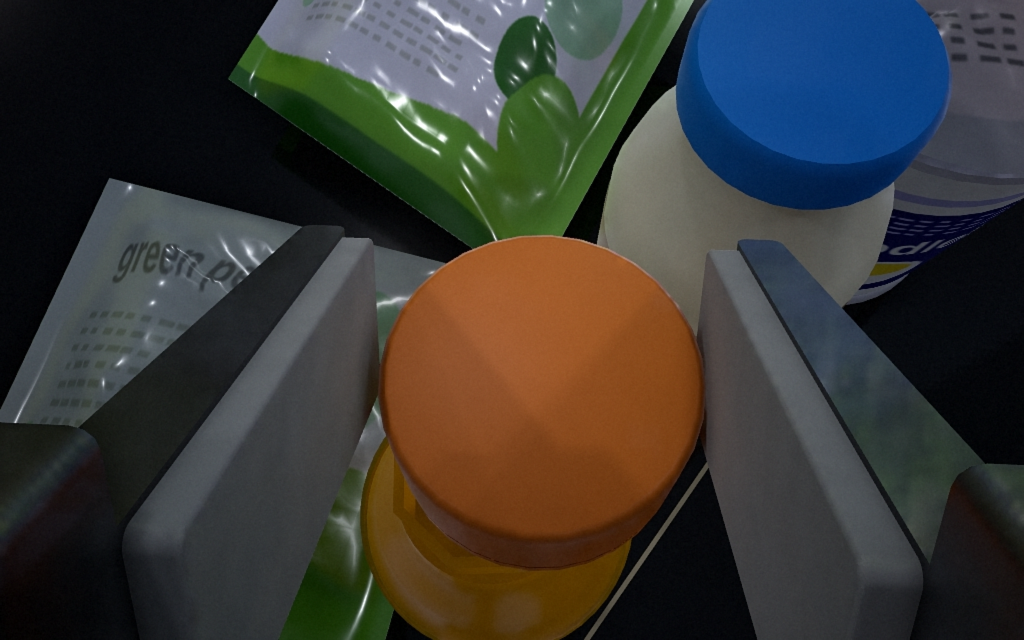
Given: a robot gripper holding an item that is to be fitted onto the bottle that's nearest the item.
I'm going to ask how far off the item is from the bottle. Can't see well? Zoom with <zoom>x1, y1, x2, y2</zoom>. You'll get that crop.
<zoom>360, 200, 800, 640</zoom>
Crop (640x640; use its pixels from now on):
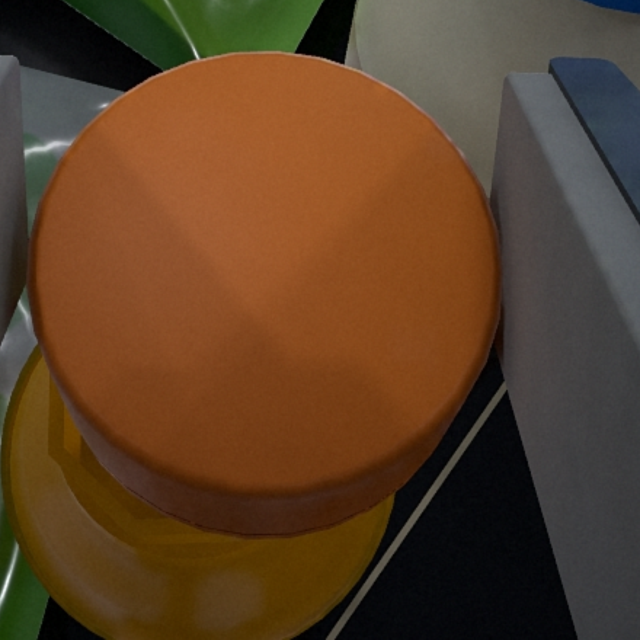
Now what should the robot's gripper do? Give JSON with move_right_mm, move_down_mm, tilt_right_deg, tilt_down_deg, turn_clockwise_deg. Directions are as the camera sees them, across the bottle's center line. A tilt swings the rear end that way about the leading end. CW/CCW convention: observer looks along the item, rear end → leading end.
{"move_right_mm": -6.6, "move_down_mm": 2.0, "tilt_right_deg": 0, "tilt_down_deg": 4, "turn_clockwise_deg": 0}
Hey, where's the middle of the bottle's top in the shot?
(185, 392)
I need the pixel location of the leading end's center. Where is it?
(260, 329)
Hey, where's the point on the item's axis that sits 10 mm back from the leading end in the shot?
(262, 289)
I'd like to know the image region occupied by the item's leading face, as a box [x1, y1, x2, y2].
[58, 145, 465, 540]
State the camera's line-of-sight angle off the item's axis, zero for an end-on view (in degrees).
17
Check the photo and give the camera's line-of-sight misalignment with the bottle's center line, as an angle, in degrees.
10
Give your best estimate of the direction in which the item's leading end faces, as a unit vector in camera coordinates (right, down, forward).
[0.02, 0.40, 0.92]
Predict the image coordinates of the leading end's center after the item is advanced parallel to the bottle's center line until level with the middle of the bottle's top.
(257, 370)
